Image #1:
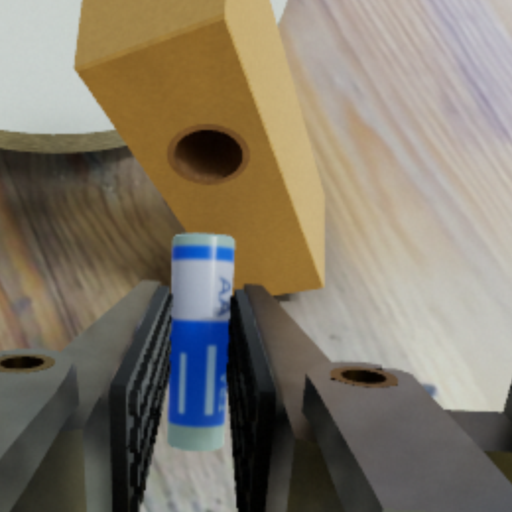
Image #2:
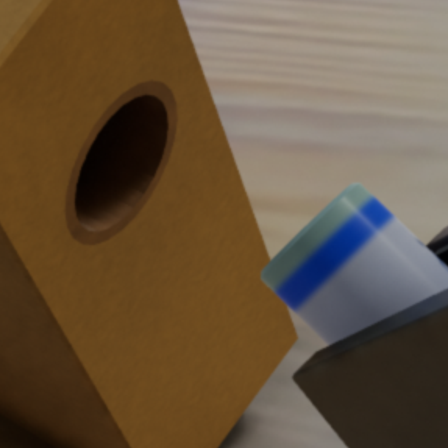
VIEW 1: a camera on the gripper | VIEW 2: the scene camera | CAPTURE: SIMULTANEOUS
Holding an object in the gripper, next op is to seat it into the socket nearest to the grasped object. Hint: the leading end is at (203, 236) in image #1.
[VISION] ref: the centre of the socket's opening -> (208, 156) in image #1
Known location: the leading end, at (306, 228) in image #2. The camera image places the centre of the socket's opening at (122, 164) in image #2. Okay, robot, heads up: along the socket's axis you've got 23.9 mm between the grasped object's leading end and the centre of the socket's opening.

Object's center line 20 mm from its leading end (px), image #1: (200, 328)
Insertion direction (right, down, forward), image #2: [-0.70, -0.45, 0.55]
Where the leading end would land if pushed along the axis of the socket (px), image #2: (123, 138)
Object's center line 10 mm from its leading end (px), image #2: (376, 296)

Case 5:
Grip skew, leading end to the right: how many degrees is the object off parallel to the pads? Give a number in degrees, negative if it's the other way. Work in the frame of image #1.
0
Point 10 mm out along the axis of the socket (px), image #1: (206, 193)
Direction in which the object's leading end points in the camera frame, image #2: [-0.68, -0.71, 0.16]

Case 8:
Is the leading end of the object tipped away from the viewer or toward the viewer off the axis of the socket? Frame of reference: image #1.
Toward
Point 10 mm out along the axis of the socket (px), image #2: (195, 200)

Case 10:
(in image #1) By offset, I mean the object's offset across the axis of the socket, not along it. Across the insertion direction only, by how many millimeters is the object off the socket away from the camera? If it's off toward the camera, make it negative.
-3.5 mm

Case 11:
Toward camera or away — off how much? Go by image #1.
3.5 mm toward the camera.
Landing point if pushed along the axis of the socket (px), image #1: (209, 145)

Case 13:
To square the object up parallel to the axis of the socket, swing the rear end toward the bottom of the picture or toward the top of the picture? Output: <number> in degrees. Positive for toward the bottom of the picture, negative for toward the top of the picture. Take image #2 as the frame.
-18

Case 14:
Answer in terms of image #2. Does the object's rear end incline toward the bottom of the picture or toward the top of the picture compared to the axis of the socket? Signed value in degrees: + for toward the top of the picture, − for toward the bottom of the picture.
-18

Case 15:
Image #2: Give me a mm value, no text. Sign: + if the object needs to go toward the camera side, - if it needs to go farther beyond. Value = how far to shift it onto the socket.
-2.5

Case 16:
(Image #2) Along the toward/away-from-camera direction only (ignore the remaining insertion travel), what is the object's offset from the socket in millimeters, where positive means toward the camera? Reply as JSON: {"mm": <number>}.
{"mm": 2.5}
